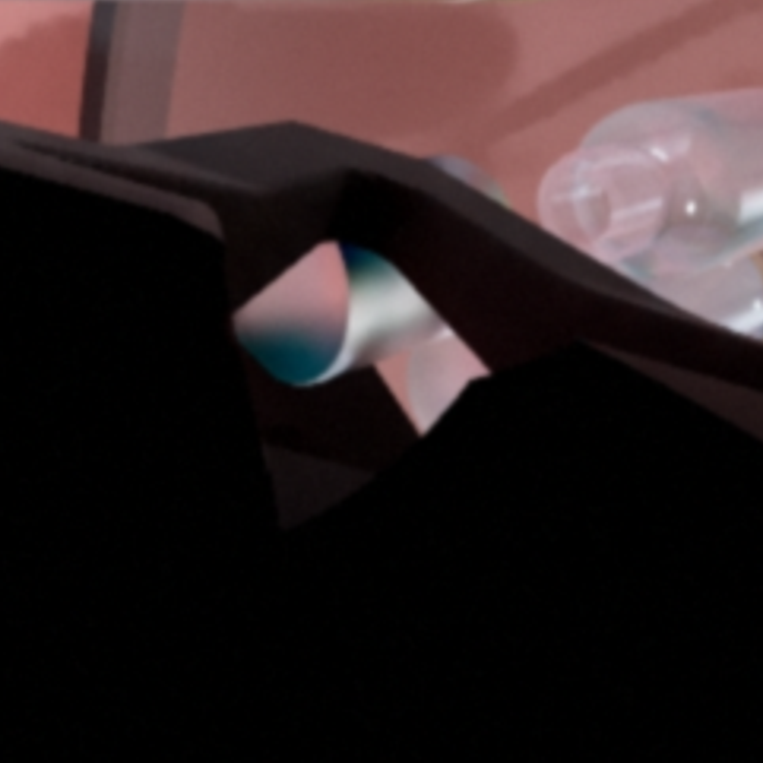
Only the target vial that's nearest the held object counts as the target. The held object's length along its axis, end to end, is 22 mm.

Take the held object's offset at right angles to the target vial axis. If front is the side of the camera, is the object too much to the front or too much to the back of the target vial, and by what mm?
Too much to the front, 4.8 mm.
